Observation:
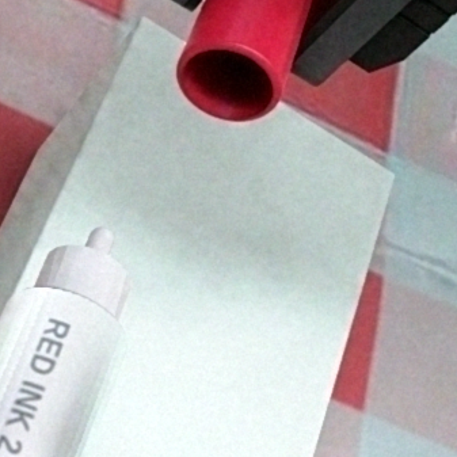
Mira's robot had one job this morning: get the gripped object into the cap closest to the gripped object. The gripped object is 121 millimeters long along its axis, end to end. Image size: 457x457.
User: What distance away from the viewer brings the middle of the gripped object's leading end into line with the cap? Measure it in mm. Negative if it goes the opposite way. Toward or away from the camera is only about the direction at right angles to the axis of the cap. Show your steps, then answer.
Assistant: Leading end at (105, 229), cap at (227, 85)
Gap along the axis ≈ 27.1 mm
Pushed straight in, it lands at (170, 72)
Its miss has a component of 8.7 px away from the viewer
Scale that way ≈ 5.49 px/mm
Offset = 8.7 / 5.49 = 1.6 mm
Answer: -1.6
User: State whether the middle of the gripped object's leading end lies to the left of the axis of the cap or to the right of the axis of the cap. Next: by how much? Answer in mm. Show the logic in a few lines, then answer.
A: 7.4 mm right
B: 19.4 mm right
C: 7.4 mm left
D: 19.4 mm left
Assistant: Leading end at (105, 229), cap at (227, 85)
Gap along the axis ≈ 27.1 mm
Pushed straight in, it lands at (170, 72)
Its miss has a component of 57.5 px to the left
Scale that way ≈ 7.8 px/mm
Offset = 57.5 / 7.8 = 7.4 mm
Answer: C
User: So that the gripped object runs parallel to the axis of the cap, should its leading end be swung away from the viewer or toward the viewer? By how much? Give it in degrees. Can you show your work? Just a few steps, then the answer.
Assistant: If it were straight, the gripped object would be seen about 53° from end-on
It's seen about 54° from end-on
Its tail end leans 54 - 53 = 1° away from the viewer, so its leading end points toward the viewer
Answer: away, 1°
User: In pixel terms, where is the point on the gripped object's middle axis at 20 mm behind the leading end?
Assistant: (51, 364)
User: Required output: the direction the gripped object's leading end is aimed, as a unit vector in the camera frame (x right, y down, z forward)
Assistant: [0.33, -0.79, 0.51]
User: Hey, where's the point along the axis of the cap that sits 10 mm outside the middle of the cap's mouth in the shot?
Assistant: (206, 141)
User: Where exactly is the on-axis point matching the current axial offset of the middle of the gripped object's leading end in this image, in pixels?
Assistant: (166, 244)
